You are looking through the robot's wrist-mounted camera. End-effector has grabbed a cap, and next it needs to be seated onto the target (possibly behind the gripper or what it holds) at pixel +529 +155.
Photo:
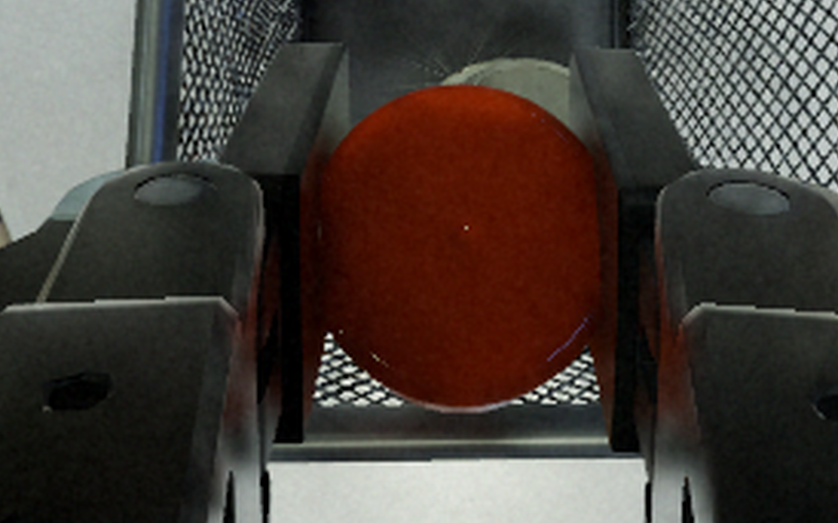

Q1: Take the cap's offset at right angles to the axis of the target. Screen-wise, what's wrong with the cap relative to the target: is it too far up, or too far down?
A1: It's too far down on the screen.
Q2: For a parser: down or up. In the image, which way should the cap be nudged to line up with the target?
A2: up
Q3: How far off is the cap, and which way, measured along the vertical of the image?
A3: 11.7 mm toward the bottom
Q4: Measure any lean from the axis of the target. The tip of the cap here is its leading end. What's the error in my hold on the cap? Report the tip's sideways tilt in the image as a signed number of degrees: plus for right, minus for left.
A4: 5°
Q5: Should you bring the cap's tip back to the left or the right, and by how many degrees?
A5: The left, 5°
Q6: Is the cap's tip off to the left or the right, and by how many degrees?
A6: The right, 5°
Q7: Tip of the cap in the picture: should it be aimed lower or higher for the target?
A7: higher
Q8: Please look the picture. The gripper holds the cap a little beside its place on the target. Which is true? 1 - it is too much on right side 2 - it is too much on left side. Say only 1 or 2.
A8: 2
